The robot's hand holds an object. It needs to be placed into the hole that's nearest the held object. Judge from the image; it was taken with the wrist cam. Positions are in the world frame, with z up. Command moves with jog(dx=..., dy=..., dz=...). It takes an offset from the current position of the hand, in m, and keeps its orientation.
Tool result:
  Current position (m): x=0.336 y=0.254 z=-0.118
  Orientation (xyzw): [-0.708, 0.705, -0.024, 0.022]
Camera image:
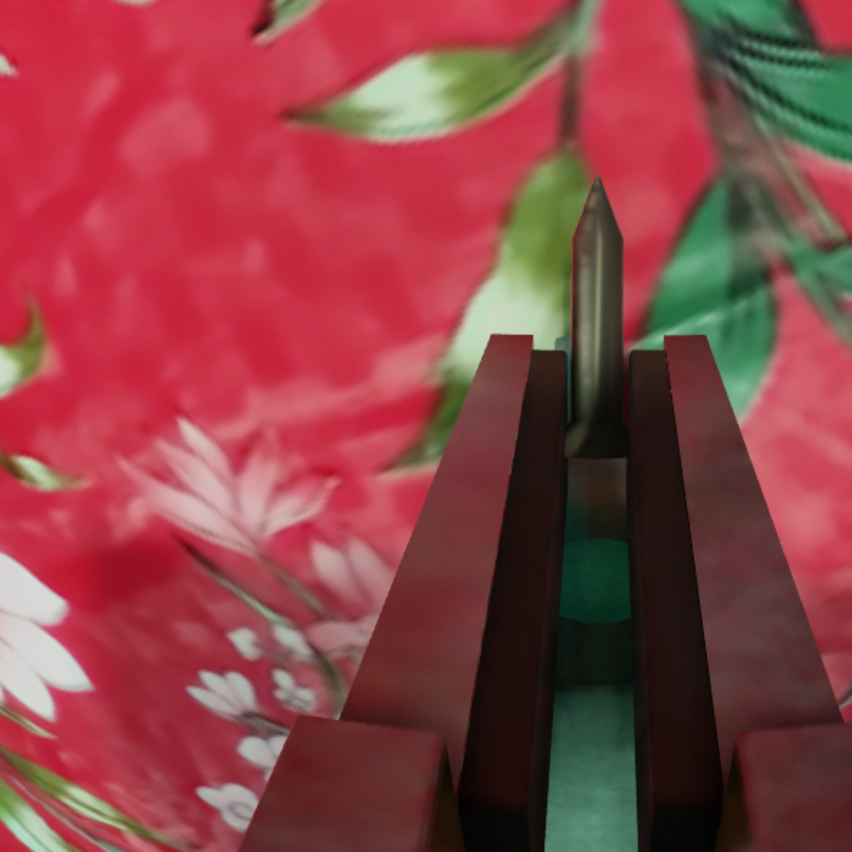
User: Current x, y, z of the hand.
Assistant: x=0.336 y=0.254 z=-0.118
